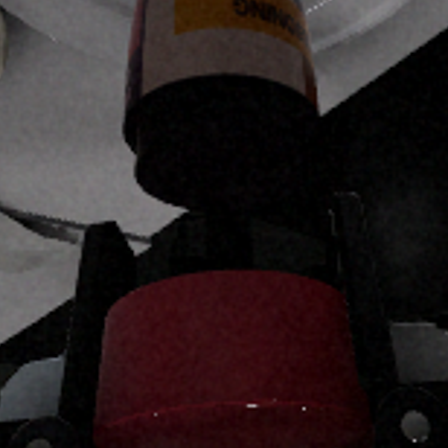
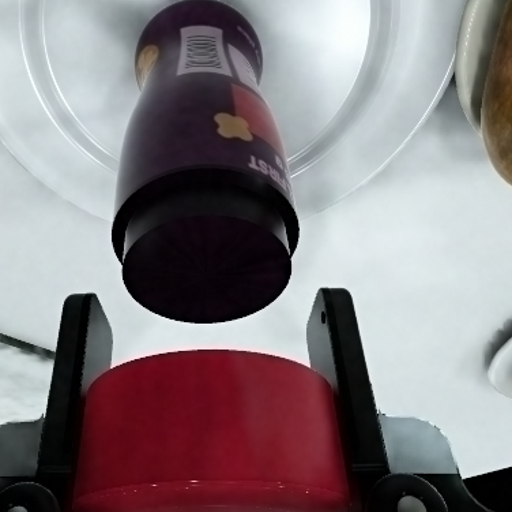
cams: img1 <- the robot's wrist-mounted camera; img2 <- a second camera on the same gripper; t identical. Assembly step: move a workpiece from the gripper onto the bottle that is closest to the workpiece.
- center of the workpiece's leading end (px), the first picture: (229, 320)
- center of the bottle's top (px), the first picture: (223, 175)
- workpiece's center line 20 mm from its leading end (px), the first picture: (233, 432)
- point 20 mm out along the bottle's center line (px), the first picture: (225, 258)
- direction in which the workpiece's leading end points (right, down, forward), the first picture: [-0.05, -0.74, 0.67]
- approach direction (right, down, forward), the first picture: [-0.04, -0.80, 0.60]
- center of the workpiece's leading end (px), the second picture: (209, 401)
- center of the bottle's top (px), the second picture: (206, 276)
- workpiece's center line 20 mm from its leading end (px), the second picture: (211, 507)
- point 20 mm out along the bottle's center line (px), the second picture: (209, 346)
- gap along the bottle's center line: 33.0 mm
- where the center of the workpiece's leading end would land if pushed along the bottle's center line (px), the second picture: (204, 277)
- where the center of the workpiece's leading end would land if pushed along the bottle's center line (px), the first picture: (225, 174)
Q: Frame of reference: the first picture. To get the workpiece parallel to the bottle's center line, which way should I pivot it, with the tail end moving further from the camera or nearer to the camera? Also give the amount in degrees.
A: further, 5 degrees
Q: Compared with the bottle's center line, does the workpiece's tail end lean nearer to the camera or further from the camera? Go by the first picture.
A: nearer
